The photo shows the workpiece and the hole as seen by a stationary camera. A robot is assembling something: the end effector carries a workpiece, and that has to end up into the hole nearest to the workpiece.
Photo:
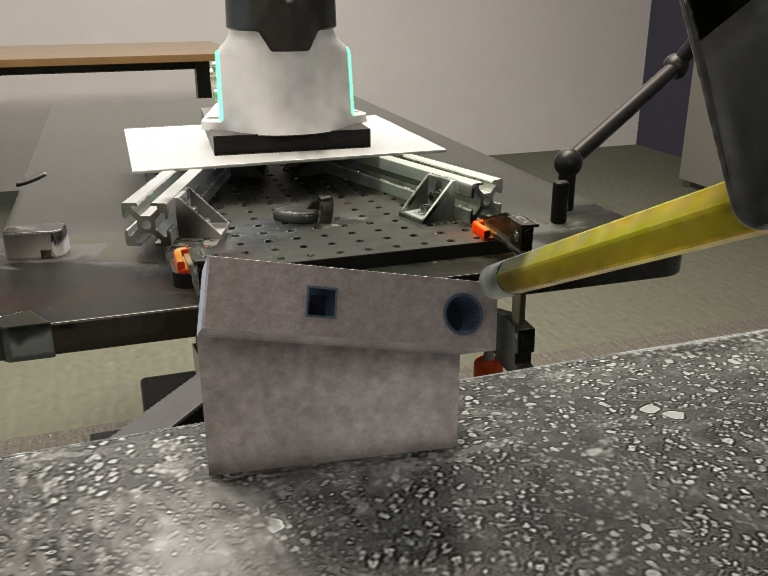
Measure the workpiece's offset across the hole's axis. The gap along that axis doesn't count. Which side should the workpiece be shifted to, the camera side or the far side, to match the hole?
The camera side, 2 mm.
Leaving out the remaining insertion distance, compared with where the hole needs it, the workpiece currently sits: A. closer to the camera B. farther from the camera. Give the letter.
B
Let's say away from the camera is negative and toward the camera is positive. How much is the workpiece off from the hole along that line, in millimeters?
-2 mm
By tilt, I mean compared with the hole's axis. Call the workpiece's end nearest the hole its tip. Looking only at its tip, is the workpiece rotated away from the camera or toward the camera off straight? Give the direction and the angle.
Away from the camera, 2°
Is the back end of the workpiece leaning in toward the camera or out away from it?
toward
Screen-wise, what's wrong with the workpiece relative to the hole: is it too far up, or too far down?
It's too far up on the screen.
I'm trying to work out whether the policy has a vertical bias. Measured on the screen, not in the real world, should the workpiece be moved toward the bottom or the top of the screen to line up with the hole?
Bottom
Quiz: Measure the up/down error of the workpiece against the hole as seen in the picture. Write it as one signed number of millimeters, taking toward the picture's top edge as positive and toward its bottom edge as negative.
+5 mm
